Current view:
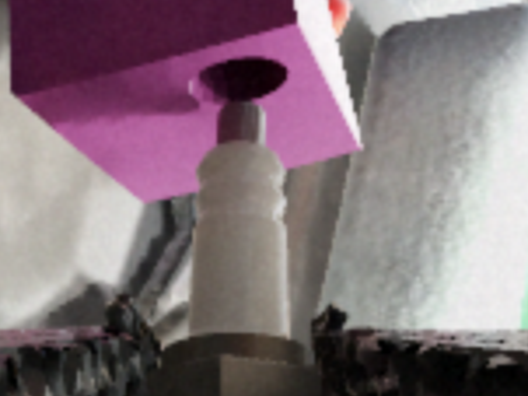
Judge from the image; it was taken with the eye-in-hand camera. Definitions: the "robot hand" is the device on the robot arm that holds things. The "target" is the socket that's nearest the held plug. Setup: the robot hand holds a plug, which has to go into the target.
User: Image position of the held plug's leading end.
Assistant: (241, 111)
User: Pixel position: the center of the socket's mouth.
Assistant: (238, 81)
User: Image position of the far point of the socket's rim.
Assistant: (242, 102)
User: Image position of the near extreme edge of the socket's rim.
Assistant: (234, 58)
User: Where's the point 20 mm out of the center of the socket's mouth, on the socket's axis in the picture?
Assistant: (266, 238)
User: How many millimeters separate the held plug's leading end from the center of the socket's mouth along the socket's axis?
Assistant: 2 mm
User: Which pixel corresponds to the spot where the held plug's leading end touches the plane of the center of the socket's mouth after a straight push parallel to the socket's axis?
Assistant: (239, 97)
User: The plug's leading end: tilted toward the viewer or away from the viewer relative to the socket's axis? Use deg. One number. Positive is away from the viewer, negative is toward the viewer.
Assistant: 9
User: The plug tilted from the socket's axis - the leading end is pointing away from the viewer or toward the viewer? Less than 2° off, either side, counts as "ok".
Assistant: Away
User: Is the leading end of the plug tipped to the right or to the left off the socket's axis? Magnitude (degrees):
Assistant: 9° right
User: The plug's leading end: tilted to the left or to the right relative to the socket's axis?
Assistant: Right
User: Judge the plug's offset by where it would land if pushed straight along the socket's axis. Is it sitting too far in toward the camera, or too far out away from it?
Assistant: Too far out away from it
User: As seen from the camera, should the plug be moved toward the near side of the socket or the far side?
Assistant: near
